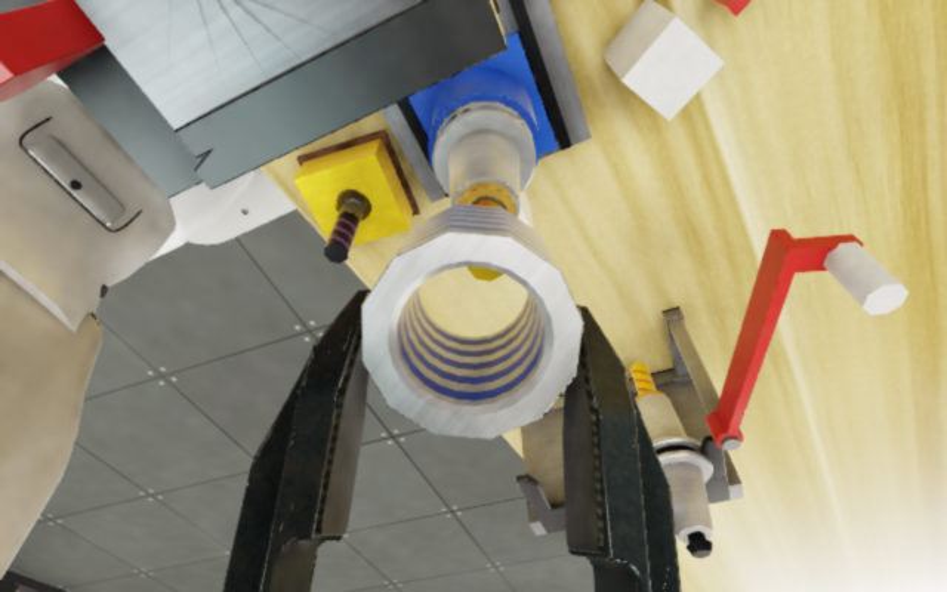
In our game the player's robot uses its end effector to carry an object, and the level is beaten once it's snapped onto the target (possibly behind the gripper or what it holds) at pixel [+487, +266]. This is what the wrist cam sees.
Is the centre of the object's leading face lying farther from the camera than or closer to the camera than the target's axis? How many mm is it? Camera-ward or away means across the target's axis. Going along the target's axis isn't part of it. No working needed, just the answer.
0.3 mm closer
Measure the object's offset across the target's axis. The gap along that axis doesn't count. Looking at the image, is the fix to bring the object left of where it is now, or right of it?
The fix is to bring it right.
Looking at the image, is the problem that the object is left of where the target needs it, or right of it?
It's left of it.
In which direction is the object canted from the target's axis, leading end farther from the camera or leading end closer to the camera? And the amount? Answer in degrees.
21 degrees farther
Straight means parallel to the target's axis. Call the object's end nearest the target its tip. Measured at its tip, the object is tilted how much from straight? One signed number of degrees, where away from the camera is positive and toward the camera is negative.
+21°
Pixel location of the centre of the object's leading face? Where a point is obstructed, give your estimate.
(473, 284)
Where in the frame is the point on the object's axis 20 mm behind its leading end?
(472, 306)
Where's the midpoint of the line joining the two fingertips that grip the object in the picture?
(472, 300)
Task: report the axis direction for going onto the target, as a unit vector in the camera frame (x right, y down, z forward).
[0.00, -0.62, 0.78]
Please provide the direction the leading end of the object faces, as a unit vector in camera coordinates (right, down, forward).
[0.01, -0.30, 0.96]
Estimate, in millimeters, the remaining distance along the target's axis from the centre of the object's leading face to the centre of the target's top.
9.4 mm
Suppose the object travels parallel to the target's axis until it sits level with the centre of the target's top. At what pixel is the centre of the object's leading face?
(473, 265)
